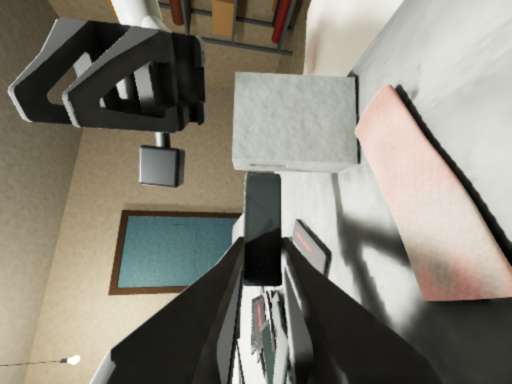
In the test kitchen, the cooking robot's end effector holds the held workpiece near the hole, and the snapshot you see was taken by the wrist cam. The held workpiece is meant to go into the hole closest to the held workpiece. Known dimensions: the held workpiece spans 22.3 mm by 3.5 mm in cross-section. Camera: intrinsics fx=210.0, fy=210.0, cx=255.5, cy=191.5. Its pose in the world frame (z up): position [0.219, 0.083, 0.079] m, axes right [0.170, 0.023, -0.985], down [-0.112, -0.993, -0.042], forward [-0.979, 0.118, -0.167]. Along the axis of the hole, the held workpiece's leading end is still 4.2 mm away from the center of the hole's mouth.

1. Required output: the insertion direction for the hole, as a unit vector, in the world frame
[0.01, 1.00, 0.00]
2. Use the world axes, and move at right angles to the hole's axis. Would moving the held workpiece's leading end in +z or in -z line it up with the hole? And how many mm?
2.9 mm -z
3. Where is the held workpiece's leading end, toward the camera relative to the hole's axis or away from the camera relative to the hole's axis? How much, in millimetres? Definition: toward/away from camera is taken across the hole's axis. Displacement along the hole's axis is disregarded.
Unclear from this view: probably between 6.0 mm toward and 6.0 mm away. I'd look again from closer, or from another side.
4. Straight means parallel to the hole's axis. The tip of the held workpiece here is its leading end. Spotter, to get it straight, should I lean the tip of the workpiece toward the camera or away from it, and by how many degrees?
Toward the camera, 11°
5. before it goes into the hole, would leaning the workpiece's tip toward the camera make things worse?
no
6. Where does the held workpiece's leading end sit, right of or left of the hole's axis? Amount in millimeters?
3.6 mm left
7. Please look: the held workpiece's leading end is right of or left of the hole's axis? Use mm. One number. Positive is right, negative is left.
-3.6
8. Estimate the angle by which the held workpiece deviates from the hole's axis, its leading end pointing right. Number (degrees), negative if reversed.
0
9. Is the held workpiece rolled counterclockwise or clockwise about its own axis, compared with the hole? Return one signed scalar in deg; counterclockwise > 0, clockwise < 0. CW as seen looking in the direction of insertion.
-2
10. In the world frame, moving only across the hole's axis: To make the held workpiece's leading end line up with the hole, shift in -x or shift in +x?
+x
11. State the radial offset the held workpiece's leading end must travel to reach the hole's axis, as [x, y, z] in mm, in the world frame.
[3.8, 0.0, -2.9]
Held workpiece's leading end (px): [263, 173]
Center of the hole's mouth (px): [269, 165]
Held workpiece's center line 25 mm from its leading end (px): [262, 212]
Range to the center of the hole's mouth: 13.0 cm
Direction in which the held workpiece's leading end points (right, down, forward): [0.02, -0.96, 0.29]
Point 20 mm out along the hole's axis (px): [268, 198]
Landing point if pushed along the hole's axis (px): [263, 166]
